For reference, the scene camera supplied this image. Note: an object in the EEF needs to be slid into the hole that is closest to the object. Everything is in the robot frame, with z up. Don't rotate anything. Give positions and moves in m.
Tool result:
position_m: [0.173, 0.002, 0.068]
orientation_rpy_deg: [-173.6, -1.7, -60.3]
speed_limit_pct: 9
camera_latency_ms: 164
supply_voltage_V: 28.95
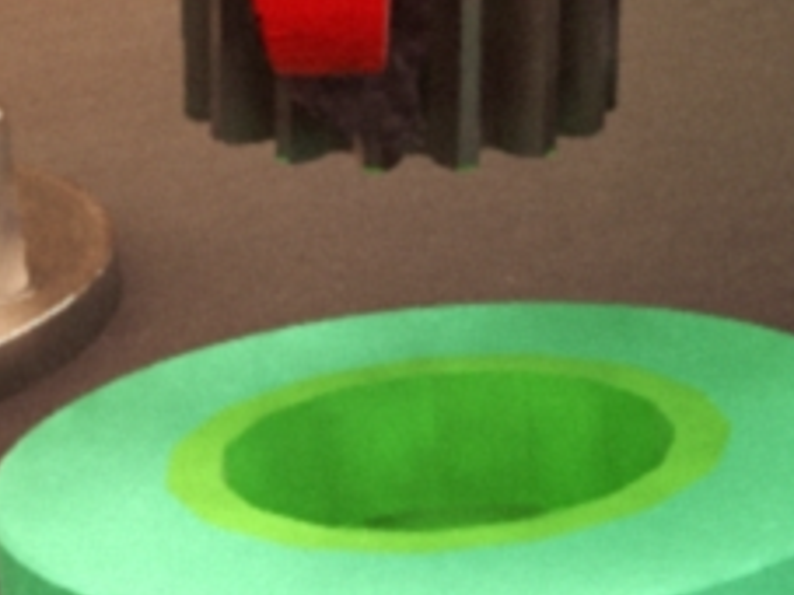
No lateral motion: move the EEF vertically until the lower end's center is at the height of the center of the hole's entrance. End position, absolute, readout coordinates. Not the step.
[0.173, 0.002, 0.032]
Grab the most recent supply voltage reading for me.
28.95 V
